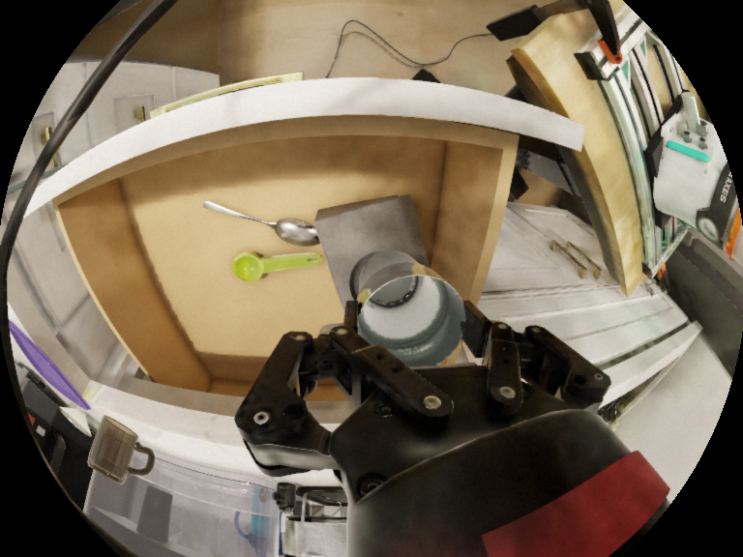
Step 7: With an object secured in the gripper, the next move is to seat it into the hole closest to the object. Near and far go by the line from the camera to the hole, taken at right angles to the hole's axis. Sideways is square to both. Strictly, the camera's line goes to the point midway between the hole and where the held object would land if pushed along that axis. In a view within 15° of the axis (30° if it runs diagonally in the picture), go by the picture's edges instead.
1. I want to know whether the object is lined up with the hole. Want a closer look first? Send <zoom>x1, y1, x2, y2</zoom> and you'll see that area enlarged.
<zoom>310, 130, 520, 340</zoom>
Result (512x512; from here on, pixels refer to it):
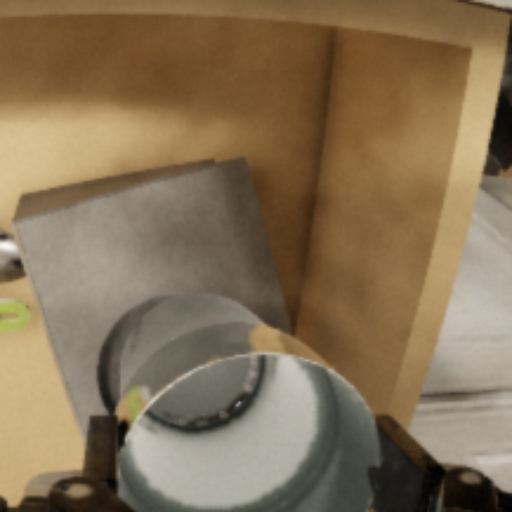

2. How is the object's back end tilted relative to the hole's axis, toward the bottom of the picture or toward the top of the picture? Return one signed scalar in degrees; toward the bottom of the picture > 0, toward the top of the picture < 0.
12

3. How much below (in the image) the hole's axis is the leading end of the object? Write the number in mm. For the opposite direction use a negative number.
-6.7

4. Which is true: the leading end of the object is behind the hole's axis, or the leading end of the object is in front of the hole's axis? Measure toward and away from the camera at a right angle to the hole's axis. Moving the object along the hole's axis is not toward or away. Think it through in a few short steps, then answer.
Leading end at (195,363), hole at (172,371)
Gap along the axis ≈ 6.6 mm
Pushed straight in, it lands at (190,361)
Its miss has a component of 10.4 px away from the viewer
Scale that way ≈ 2.38 px/mm
Offset = 10.4 / 2.38 = 4.4 mm
Answer: behind

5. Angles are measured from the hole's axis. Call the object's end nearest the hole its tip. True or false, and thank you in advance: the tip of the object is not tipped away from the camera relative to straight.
False

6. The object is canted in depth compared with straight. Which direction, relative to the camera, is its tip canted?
Away from the camera
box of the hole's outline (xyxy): [97, 295, 243, 444]
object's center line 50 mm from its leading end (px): (218,412)
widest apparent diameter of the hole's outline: 152 px
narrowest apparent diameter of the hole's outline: 143 px
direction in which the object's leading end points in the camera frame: [-0.08, -0.30, 0.95]
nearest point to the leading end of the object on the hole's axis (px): (177,374)
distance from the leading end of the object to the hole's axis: 8.0 mm
